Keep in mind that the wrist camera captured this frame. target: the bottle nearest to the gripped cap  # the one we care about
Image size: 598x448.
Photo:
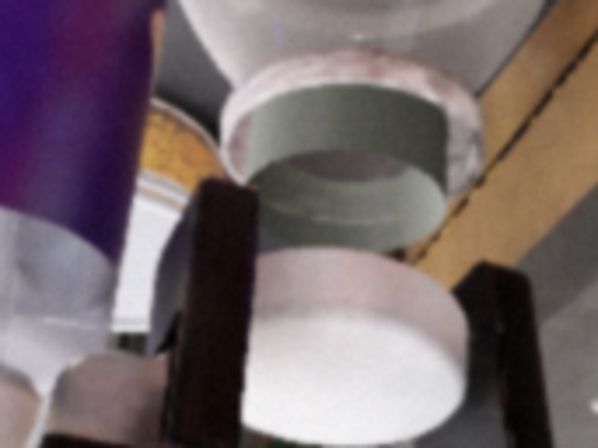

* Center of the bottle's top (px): (352, 161)
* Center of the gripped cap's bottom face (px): (332, 325)
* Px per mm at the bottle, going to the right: 7.6
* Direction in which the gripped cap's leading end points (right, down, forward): [0.12, -0.81, 0.58]
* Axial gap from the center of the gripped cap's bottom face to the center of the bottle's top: 1.95 cm
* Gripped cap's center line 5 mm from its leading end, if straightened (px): (330, 361)
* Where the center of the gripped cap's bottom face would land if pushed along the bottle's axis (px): (340, 198)
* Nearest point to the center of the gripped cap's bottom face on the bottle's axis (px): (344, 294)
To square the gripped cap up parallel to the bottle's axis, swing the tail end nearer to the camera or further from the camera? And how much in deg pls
8° further
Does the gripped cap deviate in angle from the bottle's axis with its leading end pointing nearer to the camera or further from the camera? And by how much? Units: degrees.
8° further
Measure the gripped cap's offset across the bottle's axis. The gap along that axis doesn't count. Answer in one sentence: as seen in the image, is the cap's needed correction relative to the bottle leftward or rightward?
Its needed correction is rightward.
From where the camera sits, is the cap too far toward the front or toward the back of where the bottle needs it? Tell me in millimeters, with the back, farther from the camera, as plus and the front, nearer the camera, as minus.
+9.8 mm
